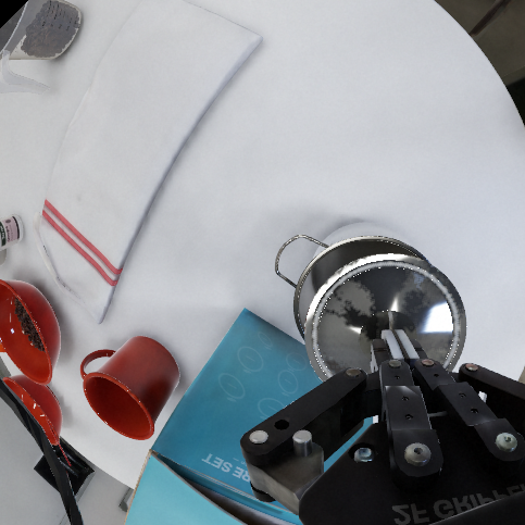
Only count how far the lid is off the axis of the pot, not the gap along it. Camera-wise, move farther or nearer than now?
Nearer
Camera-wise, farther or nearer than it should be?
Farther
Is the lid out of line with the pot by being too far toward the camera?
No
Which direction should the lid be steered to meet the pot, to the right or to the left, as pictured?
It should be steered to the left.
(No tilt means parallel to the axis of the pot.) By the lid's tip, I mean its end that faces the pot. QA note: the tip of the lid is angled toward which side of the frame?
Left
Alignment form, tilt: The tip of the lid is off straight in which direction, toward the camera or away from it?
The tip is off straight by 9° away from the camera.
